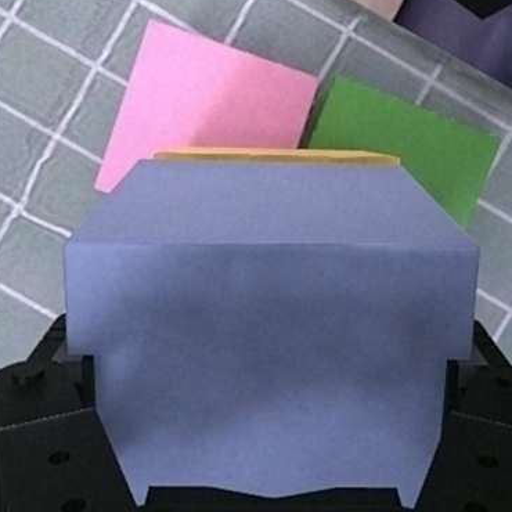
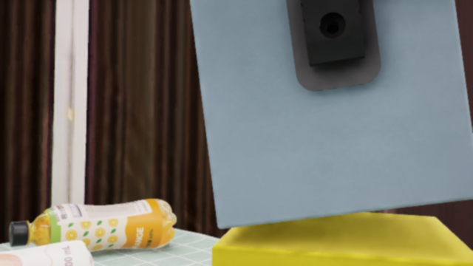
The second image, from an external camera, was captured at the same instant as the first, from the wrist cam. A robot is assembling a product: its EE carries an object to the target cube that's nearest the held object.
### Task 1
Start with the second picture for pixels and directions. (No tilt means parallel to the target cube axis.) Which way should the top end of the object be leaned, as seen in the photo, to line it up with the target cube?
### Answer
Right
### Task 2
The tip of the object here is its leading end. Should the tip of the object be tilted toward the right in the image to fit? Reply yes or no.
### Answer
no
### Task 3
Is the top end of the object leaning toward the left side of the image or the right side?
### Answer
Left side
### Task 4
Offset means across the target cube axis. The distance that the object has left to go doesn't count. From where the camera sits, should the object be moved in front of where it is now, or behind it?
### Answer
in front
